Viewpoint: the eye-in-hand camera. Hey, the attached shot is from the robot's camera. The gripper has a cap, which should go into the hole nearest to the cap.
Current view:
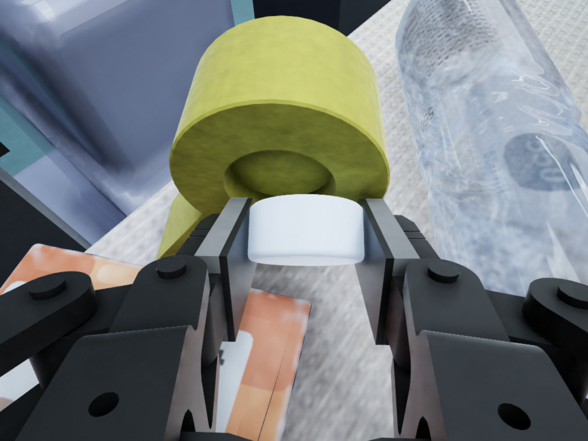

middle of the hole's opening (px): [279, 188]
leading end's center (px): [305, 208]
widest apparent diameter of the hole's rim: 113 px
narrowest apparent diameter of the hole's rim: 68 px
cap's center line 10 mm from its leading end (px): [305, 243]
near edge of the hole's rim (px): [279, 149]
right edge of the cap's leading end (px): [361, 209]
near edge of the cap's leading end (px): [310, 192]
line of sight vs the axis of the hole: 54°
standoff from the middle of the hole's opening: 6.4 mm
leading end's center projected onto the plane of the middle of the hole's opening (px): [306, 190]
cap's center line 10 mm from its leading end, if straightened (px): [304, 239]

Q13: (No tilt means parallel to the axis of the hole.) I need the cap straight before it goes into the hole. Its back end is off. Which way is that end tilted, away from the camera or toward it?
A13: Away from the camera.

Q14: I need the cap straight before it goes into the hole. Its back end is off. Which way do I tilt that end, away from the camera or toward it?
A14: Toward the camera.

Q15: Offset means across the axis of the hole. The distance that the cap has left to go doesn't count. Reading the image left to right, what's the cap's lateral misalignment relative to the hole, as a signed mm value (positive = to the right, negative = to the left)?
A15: +7.9 mm

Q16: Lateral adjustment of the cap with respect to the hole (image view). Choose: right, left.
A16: Left

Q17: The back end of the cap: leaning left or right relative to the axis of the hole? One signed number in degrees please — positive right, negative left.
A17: 3

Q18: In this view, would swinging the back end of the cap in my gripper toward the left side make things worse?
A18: No
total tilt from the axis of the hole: 19°
